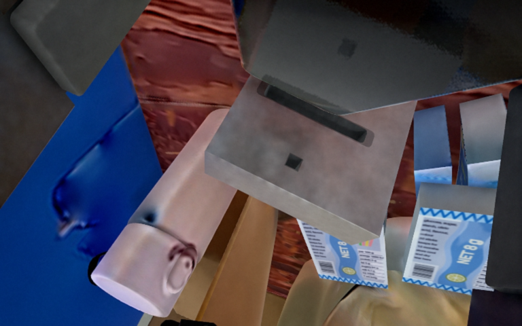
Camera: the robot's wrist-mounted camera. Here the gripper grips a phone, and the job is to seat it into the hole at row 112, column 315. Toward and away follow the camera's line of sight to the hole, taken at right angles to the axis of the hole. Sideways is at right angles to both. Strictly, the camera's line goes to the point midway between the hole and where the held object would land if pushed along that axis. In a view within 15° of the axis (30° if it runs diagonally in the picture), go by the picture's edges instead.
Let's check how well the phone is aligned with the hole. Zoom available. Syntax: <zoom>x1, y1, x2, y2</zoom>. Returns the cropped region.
<zoom>140, 0, 410, 270</zoom>
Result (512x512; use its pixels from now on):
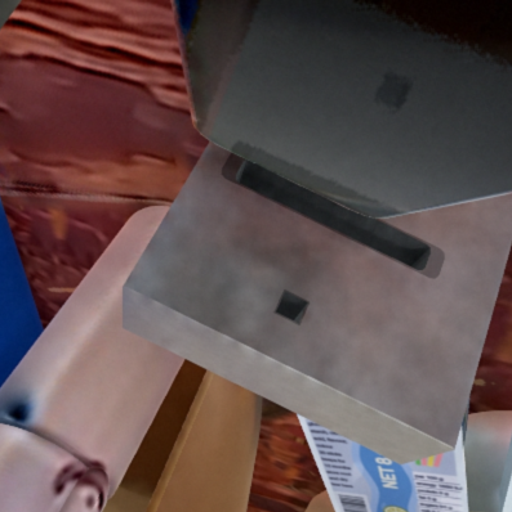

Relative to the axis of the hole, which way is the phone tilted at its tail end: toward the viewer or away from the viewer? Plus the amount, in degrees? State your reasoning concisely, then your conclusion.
If it were straight, the phone would be seen about 39° from end-on
It's seen about 14° from end-on
Its tail end leans 39 - 14 = 25° toward the viewer, so its leading end points away from the viewer
=> 25 degrees toward

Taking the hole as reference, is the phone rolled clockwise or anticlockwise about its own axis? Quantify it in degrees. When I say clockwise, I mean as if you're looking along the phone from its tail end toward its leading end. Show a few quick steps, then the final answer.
Across its leading end, its midline runs from [211, 127] to [368, 204]
Matched to the hole, that would run from [213, 124] to [366, 207]
So it's rolled about 2° anticlockwise
=> 2 degrees anticlockwise

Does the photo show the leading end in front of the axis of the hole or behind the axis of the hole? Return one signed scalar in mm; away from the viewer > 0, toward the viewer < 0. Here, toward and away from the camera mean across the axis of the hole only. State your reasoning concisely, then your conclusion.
Leading end at [290, 166], hole at [333, 213]
Gap along the axis ≈ 9.0 mm
Pushed straight in, it lands at [283, 182]
Its miss has a component of 3.9 px away from the viewer
Scale that way ≈ 2.53 px/mm
Offset = 3.9 / 2.53 = 1.5 mm
=> 1.5

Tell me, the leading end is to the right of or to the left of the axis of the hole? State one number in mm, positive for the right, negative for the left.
-19.2

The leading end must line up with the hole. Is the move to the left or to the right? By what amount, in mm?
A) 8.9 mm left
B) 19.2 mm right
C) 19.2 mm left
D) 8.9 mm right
B
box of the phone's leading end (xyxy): [205, 115, 374, 216]
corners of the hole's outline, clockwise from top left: [246, 156], [432, 246], [423, 272], [233, 180]
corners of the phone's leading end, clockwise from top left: [217, 115], [374, 192], [362, 216], [205, 140]
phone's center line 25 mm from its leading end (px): [306, 148]
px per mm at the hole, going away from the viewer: 2.5
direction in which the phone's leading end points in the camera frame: [-0.06, -0.05, 1.00]
